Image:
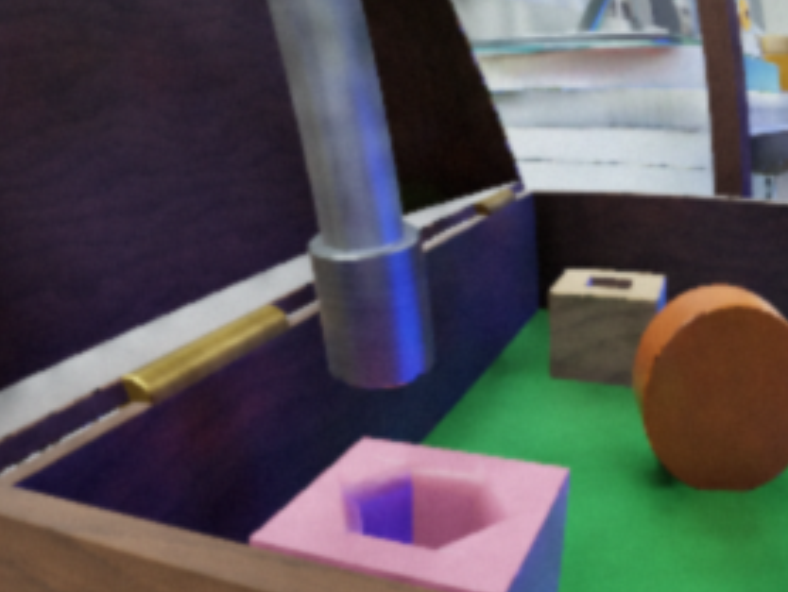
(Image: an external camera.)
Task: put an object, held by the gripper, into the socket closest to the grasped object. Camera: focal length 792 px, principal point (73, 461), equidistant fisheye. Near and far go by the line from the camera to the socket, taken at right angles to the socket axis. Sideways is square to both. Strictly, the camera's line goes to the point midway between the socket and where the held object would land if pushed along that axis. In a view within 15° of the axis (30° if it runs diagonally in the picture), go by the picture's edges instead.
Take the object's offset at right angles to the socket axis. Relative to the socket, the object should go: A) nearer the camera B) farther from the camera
A
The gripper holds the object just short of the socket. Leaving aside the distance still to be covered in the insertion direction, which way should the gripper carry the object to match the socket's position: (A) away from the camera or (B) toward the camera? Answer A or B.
B
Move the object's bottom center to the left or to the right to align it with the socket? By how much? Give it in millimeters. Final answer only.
right, 3.6 mm
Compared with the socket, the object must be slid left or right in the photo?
Right
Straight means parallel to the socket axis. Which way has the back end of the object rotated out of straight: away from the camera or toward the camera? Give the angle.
Toward the camera, 9°
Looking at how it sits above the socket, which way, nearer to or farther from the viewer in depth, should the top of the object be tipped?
Away from the viewer
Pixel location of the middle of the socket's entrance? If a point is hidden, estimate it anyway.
(421, 501)
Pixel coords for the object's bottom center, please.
(382, 363)
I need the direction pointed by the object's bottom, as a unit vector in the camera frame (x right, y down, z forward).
[0.29, 0.83, 0.48]
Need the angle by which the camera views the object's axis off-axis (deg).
63 degrees
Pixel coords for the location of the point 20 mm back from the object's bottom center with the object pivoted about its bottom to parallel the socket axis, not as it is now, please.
(362, 171)
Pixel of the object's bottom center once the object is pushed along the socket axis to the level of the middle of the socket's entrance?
(387, 468)
